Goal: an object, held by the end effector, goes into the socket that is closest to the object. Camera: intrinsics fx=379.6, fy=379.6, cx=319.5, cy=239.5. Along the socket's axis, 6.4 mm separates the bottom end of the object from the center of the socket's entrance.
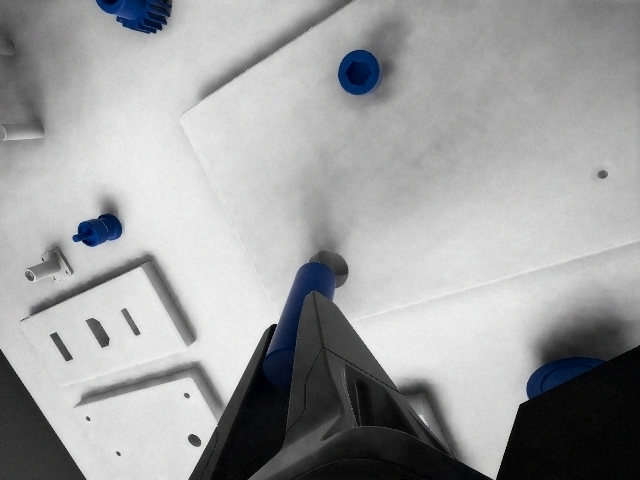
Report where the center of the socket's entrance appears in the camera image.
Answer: (327,269)
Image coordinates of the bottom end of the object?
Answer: (316,279)
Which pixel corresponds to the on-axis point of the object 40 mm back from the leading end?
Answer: (296,349)
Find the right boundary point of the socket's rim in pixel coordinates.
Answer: (348,272)
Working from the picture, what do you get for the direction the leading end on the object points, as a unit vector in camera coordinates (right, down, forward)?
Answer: [0.14, -0.43, 0.89]
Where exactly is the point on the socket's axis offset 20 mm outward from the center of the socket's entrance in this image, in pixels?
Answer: (311,291)
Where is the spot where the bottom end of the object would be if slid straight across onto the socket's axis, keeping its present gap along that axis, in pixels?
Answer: (323,275)
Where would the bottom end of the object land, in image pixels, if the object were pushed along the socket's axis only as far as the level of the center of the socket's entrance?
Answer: (320,273)
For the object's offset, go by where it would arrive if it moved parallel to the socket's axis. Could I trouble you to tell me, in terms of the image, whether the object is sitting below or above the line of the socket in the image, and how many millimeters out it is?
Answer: Below, 1.9 mm
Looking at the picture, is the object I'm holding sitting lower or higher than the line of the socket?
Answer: lower
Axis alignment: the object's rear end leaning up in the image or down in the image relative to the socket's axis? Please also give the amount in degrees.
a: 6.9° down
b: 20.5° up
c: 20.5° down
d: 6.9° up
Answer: a
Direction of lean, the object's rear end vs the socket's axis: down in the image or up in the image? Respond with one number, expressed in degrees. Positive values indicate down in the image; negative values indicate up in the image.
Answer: 6.9
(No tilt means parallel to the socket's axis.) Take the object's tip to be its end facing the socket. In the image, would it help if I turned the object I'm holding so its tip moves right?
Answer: Yes
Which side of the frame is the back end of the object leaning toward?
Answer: Right
